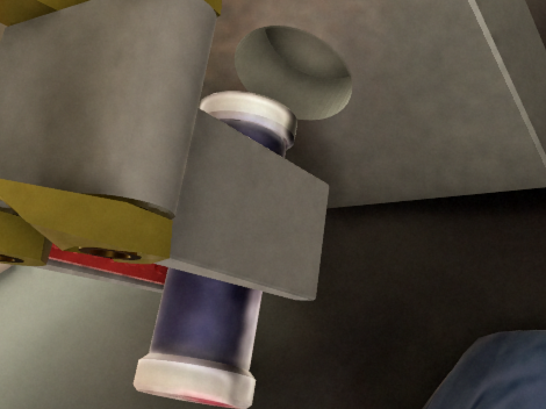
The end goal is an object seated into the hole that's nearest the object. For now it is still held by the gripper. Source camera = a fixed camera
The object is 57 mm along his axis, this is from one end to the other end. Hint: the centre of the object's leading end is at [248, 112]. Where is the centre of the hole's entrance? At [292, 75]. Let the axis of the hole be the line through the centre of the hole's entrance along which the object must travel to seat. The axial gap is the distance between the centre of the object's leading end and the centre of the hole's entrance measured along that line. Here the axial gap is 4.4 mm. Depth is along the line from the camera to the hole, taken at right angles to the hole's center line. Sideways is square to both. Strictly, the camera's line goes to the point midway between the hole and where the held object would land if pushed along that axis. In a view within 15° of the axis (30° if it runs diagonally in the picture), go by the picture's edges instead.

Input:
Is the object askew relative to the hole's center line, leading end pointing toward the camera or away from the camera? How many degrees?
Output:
Toward, 12°
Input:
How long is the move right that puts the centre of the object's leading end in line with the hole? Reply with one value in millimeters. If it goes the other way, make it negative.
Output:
3.2
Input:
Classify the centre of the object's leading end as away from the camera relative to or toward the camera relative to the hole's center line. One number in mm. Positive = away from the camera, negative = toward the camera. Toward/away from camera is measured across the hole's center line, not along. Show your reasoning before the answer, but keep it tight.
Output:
Leading end at [248, 112], hole at [292, 75]
Gap along the axis ≈ 4.4 mm
Pushed straight in, it lands at [257, 100]
Its miss has a component of 39.7 px away from the camera
Scale that way ≈ 3.03 px/mm
Offset = 39.7 / 3.03 = 13.1 mm
=> 13.1
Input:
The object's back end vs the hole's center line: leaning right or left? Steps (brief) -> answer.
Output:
Leading end at [248, 112]
50 mm back along its center line: [183, 352]
If it were straight, that would be at [113, 308]
The difference has a component of 84.4 px right
At about 5.73 px/mm, that's 84.4 / 5.73 = 14.7 mm
Its back end leans asin(14.7 / 50) = 17° that way, so its leading end points left
=> Right
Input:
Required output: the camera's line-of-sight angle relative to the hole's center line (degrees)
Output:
47°
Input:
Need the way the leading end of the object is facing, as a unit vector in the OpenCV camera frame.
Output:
[0.15, -0.86, 0.49]
